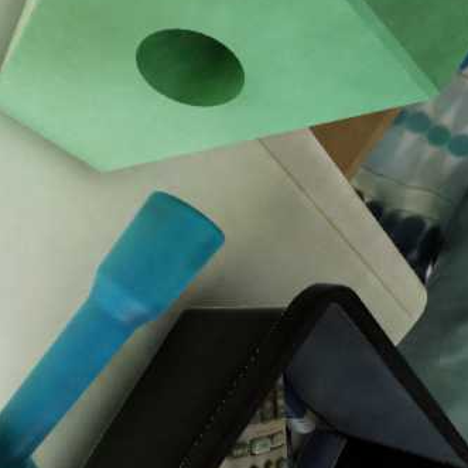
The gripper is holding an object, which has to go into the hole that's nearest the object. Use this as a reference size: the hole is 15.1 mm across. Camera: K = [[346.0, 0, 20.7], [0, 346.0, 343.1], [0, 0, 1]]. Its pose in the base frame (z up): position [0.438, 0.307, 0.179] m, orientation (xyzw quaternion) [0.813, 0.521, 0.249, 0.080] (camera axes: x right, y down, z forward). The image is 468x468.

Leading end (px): [188, 215]
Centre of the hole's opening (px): [187, 72]
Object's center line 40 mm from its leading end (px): [28, 414]
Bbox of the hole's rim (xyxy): [135, 28, 245, 106]
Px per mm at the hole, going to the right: 7.4
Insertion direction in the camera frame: [0.42, -0.88, -0.24]
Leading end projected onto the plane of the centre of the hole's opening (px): [258, 89]
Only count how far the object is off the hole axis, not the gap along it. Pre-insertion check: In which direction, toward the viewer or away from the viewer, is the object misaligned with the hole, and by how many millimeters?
Toward the viewer, 2 mm
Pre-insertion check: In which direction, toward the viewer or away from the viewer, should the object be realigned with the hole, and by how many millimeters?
Away from the viewer, 2 mm
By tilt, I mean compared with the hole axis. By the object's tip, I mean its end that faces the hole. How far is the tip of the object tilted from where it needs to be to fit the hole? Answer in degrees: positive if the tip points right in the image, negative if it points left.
+11°
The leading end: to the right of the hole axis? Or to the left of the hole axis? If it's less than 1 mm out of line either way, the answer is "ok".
Right
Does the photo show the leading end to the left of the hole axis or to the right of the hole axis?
Right
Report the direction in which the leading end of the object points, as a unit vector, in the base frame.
[-0.60, 0.79, 0.17]
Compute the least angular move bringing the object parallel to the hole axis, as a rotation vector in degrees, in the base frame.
[-7, -7, 6]
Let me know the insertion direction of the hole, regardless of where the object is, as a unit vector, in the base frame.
[-0.69, 0.73, 0.00]
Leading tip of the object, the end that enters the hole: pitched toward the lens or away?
Toward the lens
